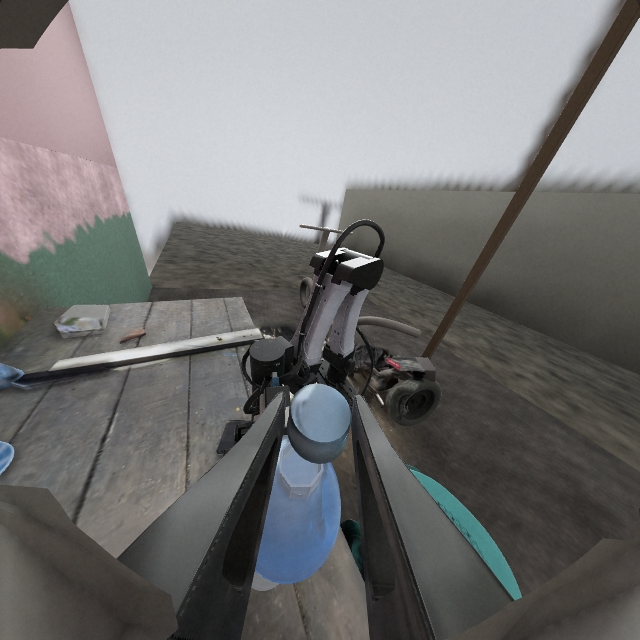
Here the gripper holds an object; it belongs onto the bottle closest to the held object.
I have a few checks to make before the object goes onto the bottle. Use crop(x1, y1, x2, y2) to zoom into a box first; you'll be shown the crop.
crop(270, 350, 440, 520)
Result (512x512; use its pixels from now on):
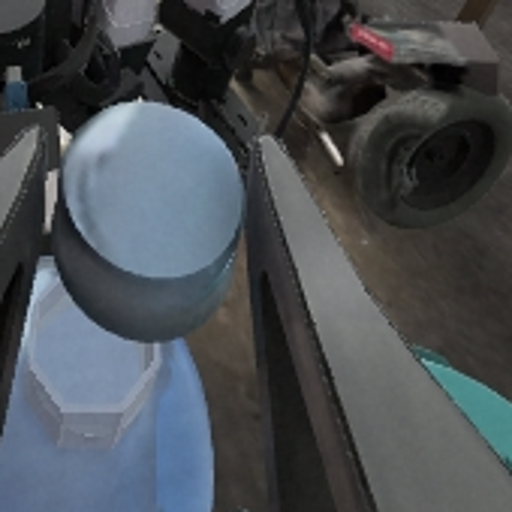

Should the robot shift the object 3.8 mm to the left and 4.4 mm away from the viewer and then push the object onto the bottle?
Not yet. That move goes the wrong way. Tilt the object's upper end 7.3° away from the viewer, pivoting on its lower end. Move the object 3.8 mm to the left and 4.4 mm toward the viewer. Then guide it straight on.

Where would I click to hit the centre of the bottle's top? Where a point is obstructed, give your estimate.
[97, 330]

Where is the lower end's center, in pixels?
[143, 233]

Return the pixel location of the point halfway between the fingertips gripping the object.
[148, 152]

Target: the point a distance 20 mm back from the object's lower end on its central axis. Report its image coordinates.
[160, 179]

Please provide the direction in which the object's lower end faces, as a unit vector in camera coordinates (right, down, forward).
[-0.15, 0.79, 0.60]

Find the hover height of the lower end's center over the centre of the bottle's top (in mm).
29.7 mm

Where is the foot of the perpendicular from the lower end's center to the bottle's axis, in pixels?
[117, 249]

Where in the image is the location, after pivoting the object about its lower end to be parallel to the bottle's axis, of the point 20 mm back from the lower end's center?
[163, 164]

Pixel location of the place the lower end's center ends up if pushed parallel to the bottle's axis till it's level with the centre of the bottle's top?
[120, 314]
